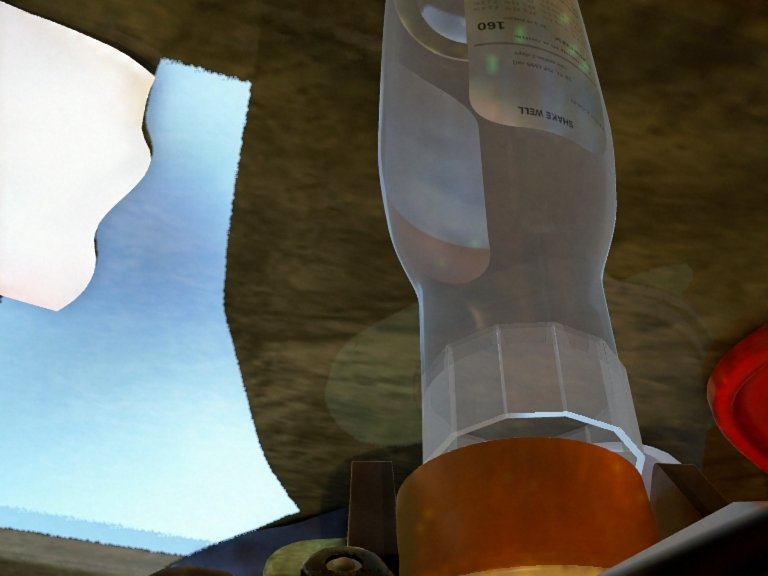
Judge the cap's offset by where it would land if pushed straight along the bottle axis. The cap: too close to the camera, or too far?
Too far
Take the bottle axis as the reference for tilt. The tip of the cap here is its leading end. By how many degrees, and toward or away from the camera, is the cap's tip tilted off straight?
4 degrees, toward the camera.
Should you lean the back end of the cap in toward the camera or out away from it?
toward
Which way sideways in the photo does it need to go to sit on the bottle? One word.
right
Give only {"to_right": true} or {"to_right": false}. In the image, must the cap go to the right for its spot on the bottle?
{"to_right": true}
